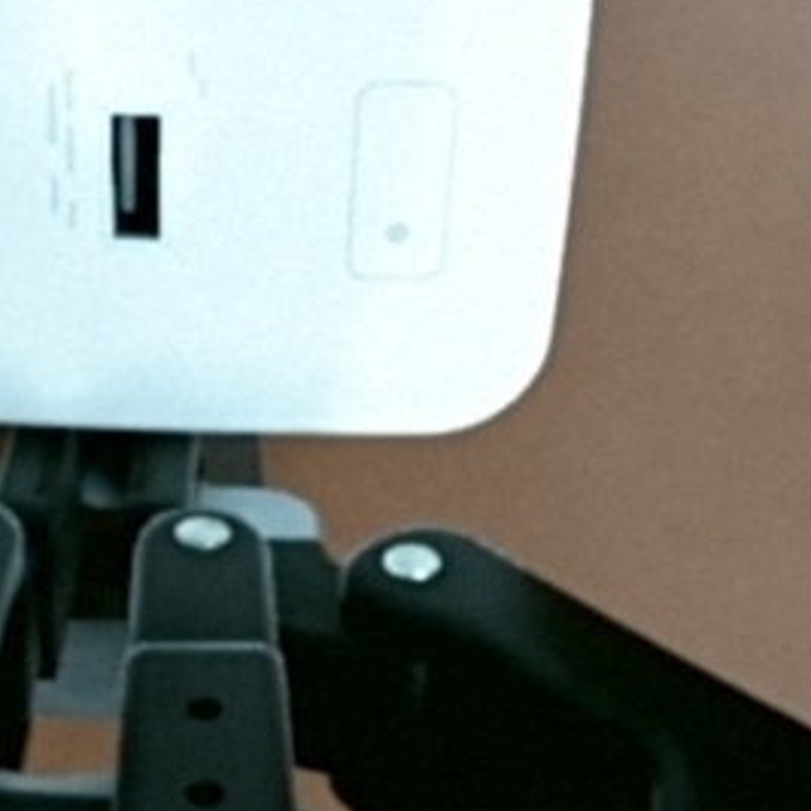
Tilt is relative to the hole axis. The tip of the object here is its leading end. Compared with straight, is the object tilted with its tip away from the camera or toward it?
It's tilted with its tip away from the camera.

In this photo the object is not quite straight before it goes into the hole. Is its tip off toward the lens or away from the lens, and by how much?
Away from the lens, 4°
